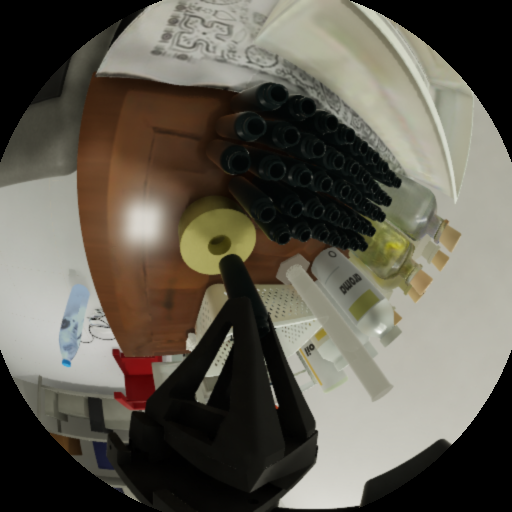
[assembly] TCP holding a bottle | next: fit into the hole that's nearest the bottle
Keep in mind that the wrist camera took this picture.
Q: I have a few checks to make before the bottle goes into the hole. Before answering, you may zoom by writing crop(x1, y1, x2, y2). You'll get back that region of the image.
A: crop(180, 220, 280, 320)
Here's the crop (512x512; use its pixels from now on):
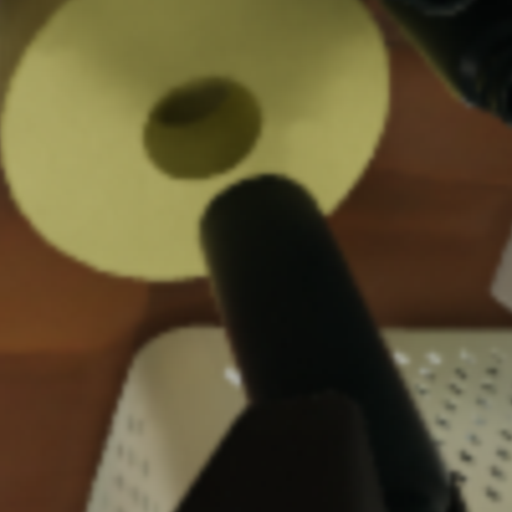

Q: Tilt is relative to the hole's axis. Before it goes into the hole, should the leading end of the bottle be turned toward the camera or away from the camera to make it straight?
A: toward

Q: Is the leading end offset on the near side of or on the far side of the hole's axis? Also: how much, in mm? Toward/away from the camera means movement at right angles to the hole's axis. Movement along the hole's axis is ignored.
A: near side, 0.2 mm
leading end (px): (258,224)
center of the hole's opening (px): (203,130)
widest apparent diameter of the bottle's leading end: 126 px
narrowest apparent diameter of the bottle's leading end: 99 px
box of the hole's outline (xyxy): [142, 77, 263, 180]
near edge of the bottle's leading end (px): (238,177)
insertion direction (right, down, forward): [-0.38, -0.60, 0.70]
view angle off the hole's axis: 37.3°
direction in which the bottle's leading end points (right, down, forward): [-0.33, -0.54, 0.77]
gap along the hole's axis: 26.7 mm
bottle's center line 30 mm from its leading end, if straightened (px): (326,372)
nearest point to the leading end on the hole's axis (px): (246,231)
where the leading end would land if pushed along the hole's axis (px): (214,125)
